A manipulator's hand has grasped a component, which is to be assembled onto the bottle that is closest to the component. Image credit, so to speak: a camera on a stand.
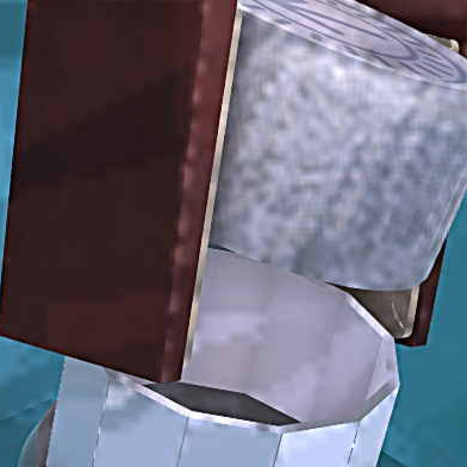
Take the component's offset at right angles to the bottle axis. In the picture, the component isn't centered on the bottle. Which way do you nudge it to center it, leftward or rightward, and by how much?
Rightward, 2.3 mm

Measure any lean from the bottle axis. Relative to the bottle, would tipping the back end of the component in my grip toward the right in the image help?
No

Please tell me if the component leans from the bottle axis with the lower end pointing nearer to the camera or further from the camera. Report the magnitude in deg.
nearer, 12°

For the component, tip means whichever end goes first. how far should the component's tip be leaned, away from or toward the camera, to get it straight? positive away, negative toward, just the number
+12°

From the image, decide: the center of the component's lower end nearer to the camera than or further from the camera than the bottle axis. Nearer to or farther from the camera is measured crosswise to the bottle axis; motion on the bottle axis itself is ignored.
further

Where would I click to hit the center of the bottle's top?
(236, 331)

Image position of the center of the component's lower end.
(248, 199)

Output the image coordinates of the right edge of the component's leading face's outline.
(427, 272)

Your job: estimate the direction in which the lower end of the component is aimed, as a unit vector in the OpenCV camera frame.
[-0.37, 0.89, 0.28]

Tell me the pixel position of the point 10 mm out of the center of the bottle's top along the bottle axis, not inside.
(253, 261)

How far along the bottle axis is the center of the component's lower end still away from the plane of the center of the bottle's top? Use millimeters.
14.3 mm

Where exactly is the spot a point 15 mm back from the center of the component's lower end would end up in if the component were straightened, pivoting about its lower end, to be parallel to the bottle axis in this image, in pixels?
(274, 86)

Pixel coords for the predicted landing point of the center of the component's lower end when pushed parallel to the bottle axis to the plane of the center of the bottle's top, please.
(225, 299)
